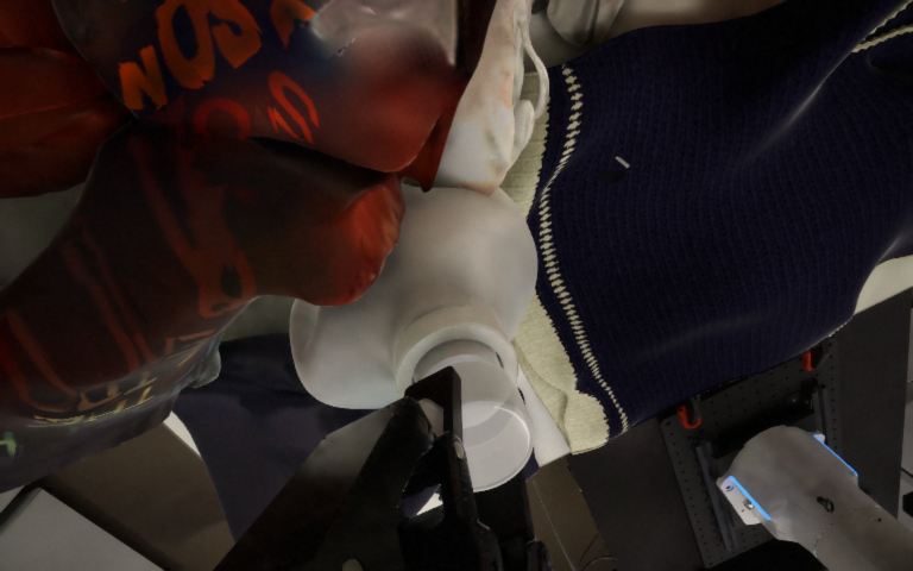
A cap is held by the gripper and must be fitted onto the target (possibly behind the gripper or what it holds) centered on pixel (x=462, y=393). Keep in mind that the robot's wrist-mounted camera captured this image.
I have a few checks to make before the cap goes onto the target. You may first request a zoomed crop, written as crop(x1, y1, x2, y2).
crop(400, 310, 550, 460)
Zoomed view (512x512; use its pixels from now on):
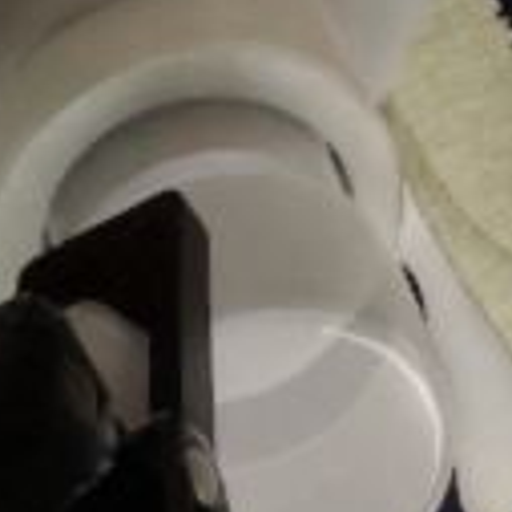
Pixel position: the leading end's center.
(225, 326)
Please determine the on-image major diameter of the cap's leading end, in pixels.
370
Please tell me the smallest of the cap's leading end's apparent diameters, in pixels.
303
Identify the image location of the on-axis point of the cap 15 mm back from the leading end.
(248, 405)
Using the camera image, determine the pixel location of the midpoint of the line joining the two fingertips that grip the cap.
(219, 372)
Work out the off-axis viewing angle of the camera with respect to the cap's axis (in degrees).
37
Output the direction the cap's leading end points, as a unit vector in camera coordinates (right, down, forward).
[-0.15, -0.35, 0.92]
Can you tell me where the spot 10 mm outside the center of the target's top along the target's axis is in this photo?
(228, 333)
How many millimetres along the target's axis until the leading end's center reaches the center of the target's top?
8.3 mm
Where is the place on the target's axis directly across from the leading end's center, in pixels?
(225, 324)
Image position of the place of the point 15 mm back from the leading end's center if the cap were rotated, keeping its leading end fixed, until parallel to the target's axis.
(249, 411)
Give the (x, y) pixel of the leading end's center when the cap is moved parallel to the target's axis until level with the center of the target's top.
(214, 284)
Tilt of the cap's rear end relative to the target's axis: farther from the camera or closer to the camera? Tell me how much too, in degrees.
3° closer
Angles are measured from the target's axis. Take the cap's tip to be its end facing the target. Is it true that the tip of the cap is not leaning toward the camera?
Yes
